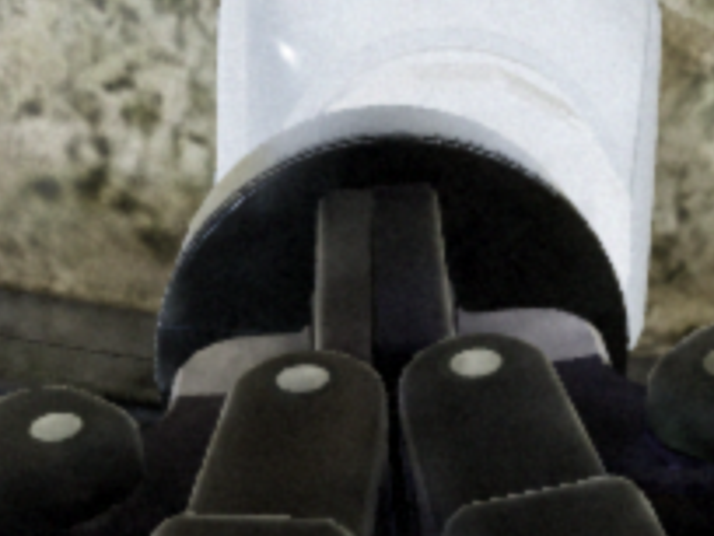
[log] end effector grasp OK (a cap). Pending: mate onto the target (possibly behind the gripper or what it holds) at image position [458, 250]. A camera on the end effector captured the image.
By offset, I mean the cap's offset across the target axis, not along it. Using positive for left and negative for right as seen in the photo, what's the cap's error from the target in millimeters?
+10.9 mm
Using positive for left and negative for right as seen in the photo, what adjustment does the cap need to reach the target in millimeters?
-10.9 mm
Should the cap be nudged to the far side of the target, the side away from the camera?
No
